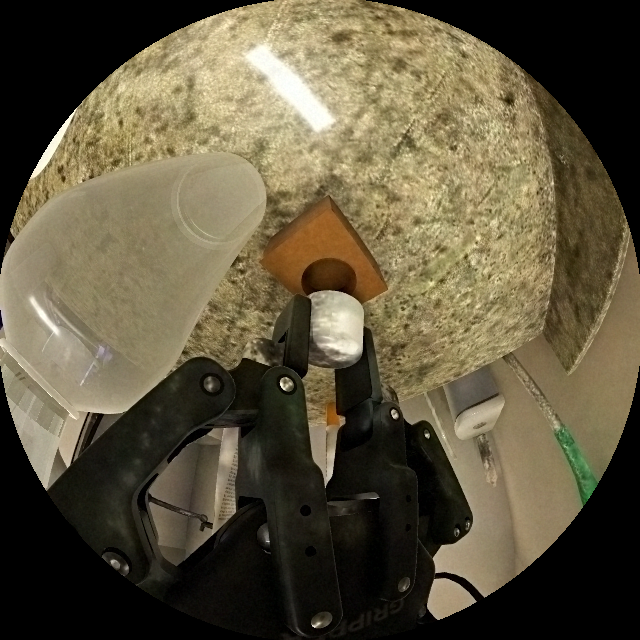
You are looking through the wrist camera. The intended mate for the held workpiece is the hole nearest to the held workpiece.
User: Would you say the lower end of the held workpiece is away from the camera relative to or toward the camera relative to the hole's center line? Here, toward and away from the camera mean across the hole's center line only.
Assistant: Toward
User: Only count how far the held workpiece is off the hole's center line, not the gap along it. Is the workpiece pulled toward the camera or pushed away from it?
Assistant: pulled
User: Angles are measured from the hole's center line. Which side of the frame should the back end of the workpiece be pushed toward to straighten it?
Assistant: Right
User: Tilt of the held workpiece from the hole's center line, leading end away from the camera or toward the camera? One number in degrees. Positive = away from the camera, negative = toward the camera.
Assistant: -12
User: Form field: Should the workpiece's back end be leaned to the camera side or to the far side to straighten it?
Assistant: The back end should be leaned 12° to the camera side.
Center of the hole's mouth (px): [329, 282]
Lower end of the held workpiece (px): [331, 312]
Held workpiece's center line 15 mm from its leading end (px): [328, 341]
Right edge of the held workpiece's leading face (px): [363, 314]
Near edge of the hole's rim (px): [327, 257]
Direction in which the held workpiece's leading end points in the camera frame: [0.13, -0.81, 0.57]
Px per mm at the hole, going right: 1.8
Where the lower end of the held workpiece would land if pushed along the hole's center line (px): [329, 276]
